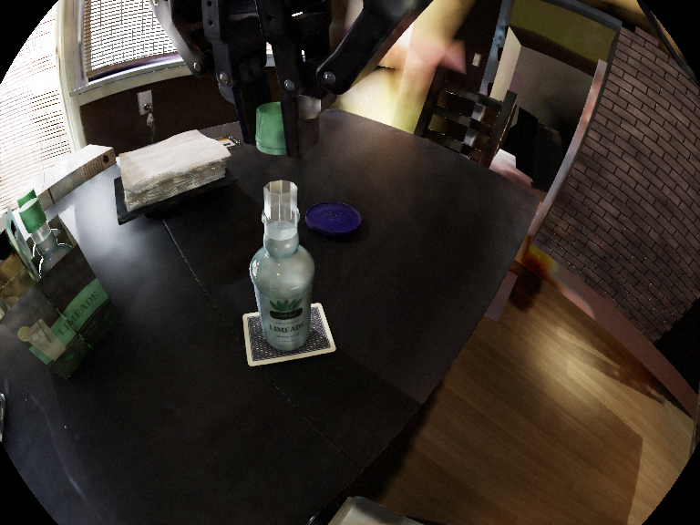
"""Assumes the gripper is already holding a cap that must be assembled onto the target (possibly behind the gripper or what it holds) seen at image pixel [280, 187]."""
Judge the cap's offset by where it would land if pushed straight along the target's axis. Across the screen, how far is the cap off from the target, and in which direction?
1.3 mm to the left
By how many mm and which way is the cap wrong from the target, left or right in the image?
1.3 mm left
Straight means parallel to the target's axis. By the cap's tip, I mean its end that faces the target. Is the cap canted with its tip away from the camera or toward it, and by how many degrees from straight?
Tip away from the camera, 6°
